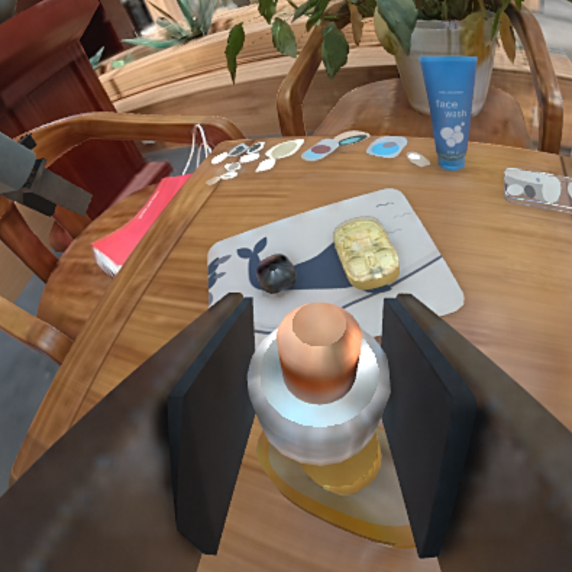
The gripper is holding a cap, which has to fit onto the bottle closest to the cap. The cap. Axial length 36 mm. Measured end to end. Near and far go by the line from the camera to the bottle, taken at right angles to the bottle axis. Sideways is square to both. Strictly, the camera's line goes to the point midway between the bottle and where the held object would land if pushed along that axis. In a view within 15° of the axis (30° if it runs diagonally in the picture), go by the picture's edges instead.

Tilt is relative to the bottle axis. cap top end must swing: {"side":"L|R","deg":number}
{"side":"L","deg":11}
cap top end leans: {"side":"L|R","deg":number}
{"side":"R","deg":11}
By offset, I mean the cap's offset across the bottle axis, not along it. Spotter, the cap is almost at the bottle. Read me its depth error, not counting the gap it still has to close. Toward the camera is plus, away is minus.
-3 mm
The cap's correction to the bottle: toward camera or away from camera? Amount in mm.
Toward camera, 3 mm.
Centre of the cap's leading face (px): (319, 405)
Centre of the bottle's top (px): (337, 446)
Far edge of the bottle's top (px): (317, 415)
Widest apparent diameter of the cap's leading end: 122 px
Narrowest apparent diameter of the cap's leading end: 111 px
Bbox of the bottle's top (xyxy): [297, 408, 378, 486]
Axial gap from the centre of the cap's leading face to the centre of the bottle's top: 25 mm
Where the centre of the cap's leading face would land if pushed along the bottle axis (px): (336, 434)
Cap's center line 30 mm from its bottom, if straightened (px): (284, 346)
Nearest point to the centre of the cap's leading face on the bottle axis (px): (319, 420)
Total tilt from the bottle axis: 13 degrees
